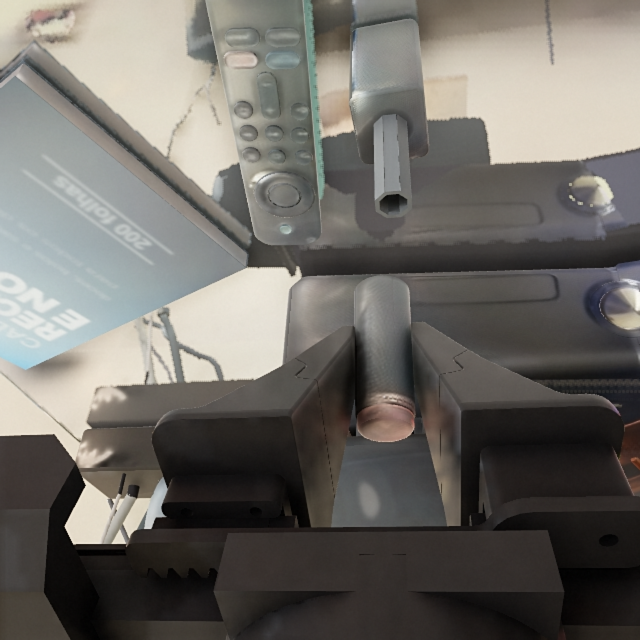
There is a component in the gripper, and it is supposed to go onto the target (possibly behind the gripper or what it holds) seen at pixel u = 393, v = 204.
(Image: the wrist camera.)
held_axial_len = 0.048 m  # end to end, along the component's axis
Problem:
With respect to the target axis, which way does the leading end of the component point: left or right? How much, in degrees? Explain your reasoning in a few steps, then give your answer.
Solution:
Leading end at (381,293)
30 mm back along its center line: (384,375)
If it were straight, that would be at (383,376)
The difference has a component of 0.7 px right
At about 3.54 px/mm, that's 0.7 / 3.54 = 0.2 mm
Its rear end leans asin(0.2 / 30) = 0° that way
So: 0°
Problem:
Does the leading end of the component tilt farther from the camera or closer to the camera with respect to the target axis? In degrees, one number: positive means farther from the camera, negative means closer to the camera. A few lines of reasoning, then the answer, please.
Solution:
If it were straight, the component would be seen about 52° from end-on
It's seen about 51° from end-on
Its rear end leans 52 - 51 = 1° closer to the camera, so its leading end points farther from the camera
So: 1
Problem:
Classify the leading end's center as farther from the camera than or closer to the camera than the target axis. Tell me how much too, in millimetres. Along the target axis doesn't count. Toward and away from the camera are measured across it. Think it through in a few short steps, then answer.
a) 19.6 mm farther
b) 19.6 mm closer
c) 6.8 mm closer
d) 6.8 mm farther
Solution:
Leading end at (381,293), target at (393,204)
Gap along the axis ≈ 31.6 mm
Pushed straight on, it lands at (380,219)
Its miss has a component of 14.5 px farther from the camera
Scale that way ≈ 2.13 px/mm
Offset = 14.5 / 2.13 = 6.8 mm
So: d
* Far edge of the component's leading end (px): (382,309)
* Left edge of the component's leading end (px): (354,294)
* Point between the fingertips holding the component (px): (388,333)
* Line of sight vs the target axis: 44°
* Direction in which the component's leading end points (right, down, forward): [0.04, -0.81, 0.59]
